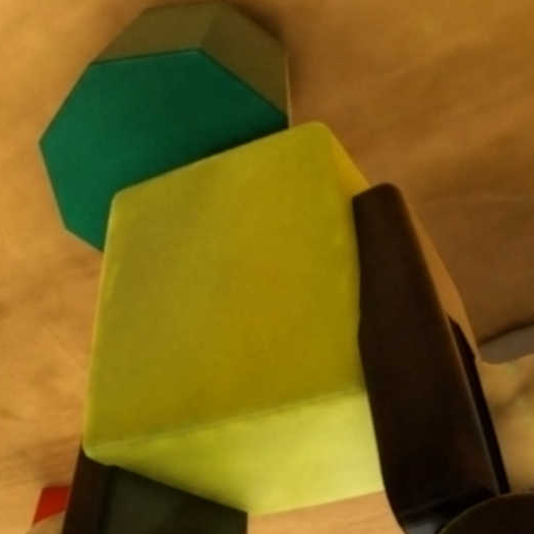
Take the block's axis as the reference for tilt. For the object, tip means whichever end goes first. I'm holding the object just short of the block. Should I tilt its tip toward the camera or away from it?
Away from the camera.
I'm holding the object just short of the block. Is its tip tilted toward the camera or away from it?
Toward the camera.
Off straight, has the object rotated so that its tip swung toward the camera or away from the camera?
Toward the camera
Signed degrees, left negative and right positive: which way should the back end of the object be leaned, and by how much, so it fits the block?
-8°
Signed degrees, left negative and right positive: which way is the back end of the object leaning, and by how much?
+8°
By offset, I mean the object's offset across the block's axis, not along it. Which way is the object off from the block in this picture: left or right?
right
